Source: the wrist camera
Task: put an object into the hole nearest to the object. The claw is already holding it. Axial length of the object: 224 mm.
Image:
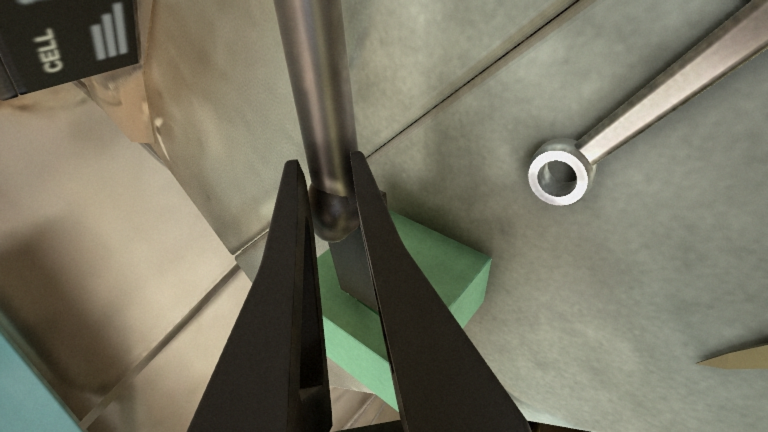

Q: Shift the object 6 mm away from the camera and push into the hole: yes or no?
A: No. Tilt the object's back end 3° right, pivoting on its leading end. Then make that move, and slide it straight in.

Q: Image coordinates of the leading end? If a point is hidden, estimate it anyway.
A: [367, 304]

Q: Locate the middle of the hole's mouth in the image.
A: [367, 302]

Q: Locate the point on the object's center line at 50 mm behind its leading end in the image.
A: [351, 209]

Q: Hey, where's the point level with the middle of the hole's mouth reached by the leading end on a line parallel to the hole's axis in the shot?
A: [368, 313]
